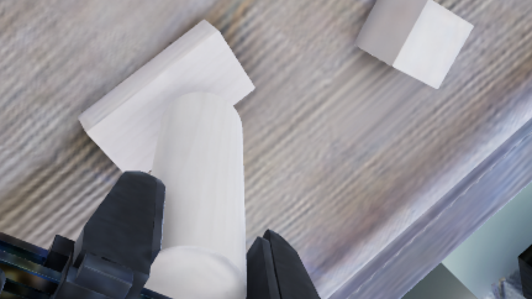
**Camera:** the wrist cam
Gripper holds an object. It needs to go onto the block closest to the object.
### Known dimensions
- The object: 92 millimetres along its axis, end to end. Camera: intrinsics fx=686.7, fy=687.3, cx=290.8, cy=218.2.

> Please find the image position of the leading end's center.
[201, 129]

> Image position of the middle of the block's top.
[174, 109]

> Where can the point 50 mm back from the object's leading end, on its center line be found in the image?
[195, 204]

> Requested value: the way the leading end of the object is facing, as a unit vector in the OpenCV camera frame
[-0.07, -0.56, 0.82]

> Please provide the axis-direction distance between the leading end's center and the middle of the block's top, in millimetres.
15 mm

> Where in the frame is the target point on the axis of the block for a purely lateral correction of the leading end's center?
[187, 124]

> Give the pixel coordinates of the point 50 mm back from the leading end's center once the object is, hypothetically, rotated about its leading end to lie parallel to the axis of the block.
[258, 194]

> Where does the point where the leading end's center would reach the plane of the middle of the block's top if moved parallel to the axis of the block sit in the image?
[188, 114]

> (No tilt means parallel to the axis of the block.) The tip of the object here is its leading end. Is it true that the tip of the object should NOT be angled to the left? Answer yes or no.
no

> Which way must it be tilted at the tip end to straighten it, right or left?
left

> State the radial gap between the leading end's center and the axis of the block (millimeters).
6 mm
